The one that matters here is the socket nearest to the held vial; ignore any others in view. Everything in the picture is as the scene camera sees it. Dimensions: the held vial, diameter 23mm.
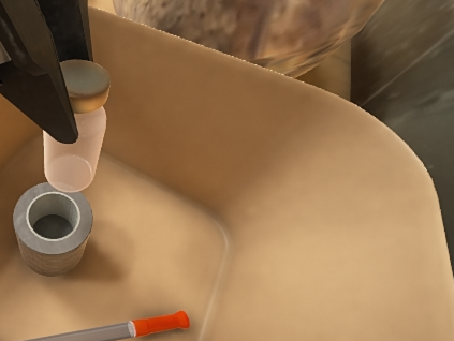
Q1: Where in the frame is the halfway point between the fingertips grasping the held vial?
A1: [80, 119]
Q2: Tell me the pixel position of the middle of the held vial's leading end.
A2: [69, 172]
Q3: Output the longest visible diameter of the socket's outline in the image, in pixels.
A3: 50 px
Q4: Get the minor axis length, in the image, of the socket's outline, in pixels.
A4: 46 px
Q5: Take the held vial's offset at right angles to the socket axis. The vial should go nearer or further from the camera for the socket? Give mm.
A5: Nearer, 10.0 mm.
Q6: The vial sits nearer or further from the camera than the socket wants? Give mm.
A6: Further, 10.0 mm.
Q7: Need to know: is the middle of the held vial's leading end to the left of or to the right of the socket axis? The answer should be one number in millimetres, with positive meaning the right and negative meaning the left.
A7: 6.2
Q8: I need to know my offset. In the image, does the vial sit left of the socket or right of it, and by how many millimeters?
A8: Right of it, 6.2 mm
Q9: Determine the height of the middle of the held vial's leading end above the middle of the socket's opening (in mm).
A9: 26.0 mm
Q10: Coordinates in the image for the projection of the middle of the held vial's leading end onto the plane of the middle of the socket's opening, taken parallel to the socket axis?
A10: [66, 199]
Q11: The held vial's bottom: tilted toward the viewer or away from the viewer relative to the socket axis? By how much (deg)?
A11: toward, 1°
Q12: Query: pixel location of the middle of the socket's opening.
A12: [53, 215]
